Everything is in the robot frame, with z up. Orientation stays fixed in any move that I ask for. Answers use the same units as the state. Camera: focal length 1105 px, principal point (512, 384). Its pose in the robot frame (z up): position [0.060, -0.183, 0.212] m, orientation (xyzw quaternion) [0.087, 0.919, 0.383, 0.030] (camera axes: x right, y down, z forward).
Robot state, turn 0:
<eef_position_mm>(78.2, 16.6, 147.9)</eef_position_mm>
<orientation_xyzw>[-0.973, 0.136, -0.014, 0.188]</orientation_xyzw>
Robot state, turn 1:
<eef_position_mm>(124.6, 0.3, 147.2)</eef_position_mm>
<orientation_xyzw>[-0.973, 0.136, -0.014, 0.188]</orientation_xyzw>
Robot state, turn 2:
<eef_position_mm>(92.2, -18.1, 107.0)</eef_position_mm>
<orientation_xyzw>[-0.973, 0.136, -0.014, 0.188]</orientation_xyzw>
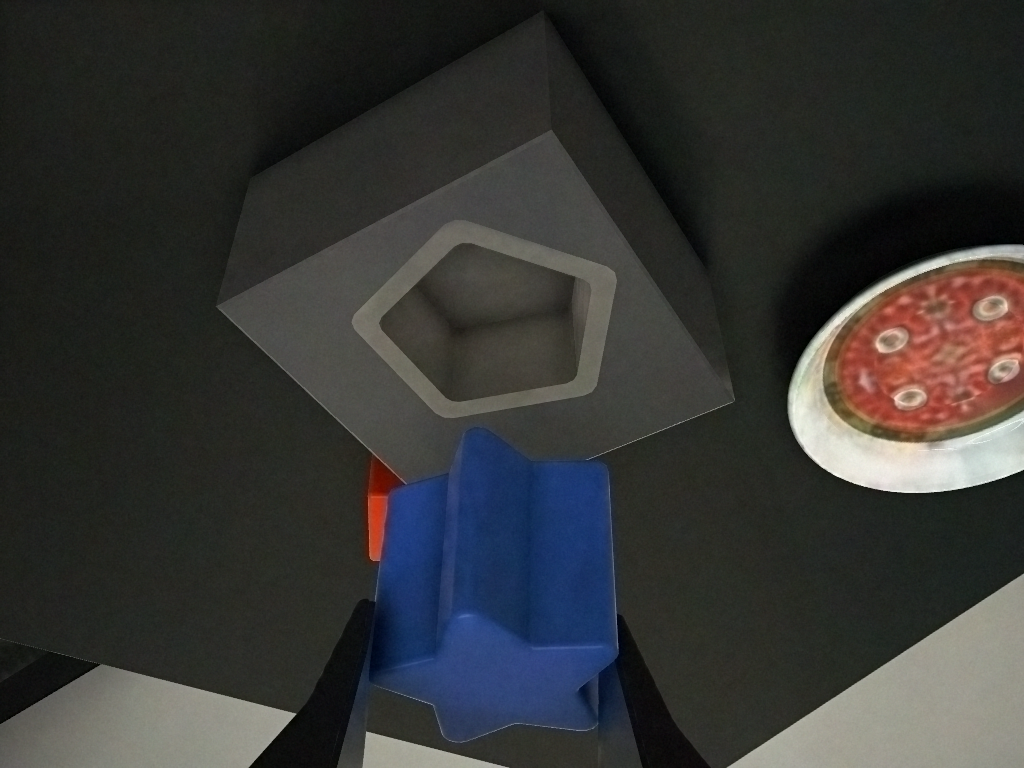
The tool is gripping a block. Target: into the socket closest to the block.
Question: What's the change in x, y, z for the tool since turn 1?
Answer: (-32.4, -18.4, -40.2)
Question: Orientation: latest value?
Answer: [-0.973, 0.136, -0.014, 0.188]
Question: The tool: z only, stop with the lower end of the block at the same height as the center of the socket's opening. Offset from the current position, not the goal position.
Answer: (0.0, 0.0, -32.1)
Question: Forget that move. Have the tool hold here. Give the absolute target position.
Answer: (92.2, -18.1, 107.0)
